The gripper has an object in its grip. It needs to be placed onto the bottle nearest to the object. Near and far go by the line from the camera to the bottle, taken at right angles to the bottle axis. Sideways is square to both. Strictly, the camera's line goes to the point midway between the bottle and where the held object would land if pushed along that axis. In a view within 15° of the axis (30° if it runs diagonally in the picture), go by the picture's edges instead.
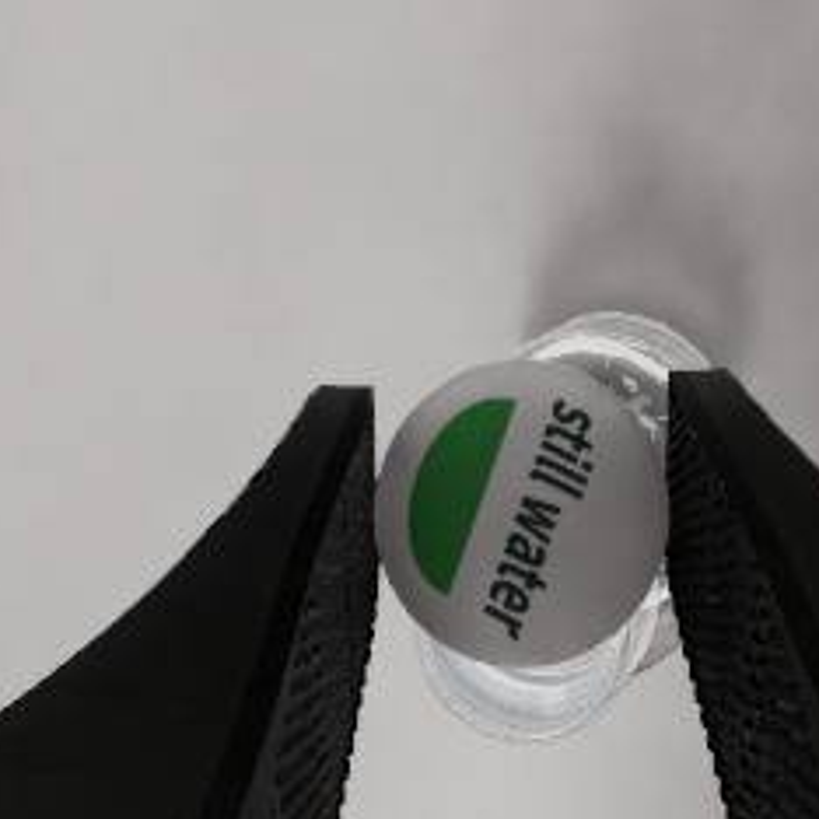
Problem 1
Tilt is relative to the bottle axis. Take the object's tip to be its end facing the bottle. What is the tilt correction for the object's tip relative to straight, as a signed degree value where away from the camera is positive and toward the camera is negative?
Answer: -9°
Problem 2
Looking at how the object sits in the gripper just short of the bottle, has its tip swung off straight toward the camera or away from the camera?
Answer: Its tip has swung 9° away from the camera.
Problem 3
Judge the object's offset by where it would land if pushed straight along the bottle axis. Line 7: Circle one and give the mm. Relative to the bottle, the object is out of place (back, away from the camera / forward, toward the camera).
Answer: Forward, toward the camera, 15.4 mm
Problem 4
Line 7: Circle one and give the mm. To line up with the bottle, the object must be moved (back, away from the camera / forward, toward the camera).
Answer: Back, away from the camera, 15.4 mm
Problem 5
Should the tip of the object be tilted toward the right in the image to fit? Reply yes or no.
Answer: yes
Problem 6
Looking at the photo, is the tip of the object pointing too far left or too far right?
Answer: It's pointing too far left.
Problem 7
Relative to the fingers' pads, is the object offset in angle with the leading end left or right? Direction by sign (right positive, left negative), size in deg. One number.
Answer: 0
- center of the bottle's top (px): (519, 634)
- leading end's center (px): (522, 498)
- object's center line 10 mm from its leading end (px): (521, 509)
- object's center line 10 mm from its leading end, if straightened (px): (507, 518)
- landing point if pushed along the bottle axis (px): (530, 487)
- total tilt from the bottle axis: 10°
